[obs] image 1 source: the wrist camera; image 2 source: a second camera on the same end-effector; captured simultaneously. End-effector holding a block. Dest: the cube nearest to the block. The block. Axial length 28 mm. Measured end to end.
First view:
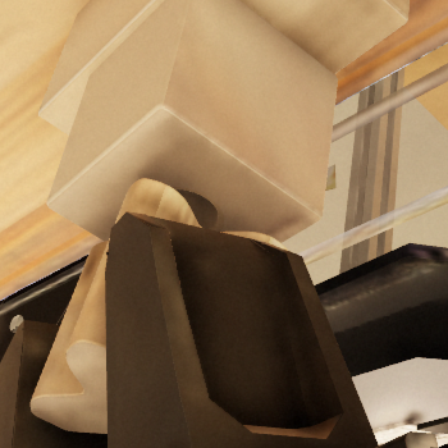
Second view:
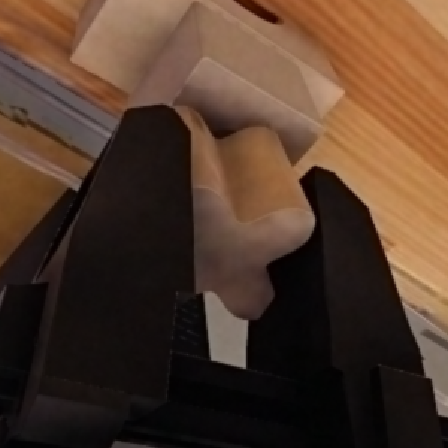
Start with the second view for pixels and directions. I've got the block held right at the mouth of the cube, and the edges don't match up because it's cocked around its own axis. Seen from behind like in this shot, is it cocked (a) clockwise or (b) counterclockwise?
b

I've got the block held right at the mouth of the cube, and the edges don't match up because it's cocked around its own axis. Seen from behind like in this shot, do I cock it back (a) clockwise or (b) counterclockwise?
a

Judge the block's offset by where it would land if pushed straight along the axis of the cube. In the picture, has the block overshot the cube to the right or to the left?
It has overshot to the left.

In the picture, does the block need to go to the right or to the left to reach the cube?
It needs to go to the right.

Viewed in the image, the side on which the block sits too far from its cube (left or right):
Left

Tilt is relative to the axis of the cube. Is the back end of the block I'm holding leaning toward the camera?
Yes.

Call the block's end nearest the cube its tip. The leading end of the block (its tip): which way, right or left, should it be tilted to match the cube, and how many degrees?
Right, 3°

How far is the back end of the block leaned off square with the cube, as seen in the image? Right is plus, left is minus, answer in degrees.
3°

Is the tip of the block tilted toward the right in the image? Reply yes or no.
no

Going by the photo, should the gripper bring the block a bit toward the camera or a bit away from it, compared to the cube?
A bit toward the camera, 1.2 mm.

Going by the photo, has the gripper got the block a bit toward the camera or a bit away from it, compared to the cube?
A bit away from the camera, 1.2 mm.

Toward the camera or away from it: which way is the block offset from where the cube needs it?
Away
